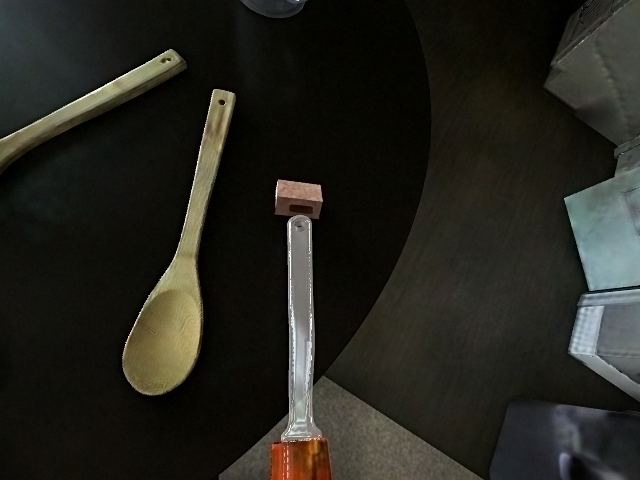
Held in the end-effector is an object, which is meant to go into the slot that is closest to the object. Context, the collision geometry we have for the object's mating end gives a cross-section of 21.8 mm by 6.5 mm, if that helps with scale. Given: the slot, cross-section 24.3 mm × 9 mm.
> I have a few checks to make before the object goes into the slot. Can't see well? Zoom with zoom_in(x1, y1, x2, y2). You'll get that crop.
zoom_in(240, 170, 360, 290)
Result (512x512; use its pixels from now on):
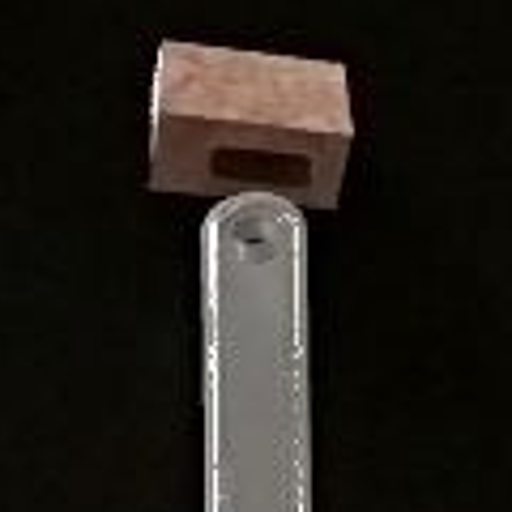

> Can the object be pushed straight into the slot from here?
No. Swing the object's back end 8.5° to the near side, pivoting on its leading end. Twist it 16.6° clockwise, as seen from its back end. Shift the object 2.3 mm right and 4.9 mm to the far side. Then slide it straight in.

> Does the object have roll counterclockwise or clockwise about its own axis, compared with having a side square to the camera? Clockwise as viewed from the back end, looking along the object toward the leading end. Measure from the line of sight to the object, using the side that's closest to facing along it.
counterclockwise

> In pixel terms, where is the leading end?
[253, 198]

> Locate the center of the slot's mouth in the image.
[262, 167]

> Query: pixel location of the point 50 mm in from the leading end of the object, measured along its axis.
[258, 390]

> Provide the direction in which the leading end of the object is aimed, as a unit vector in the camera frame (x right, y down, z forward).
[-0.06, -0.77, 0.64]

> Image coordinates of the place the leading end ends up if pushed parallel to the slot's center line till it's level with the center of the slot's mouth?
[251, 149]

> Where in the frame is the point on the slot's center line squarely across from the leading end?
[264, 216]
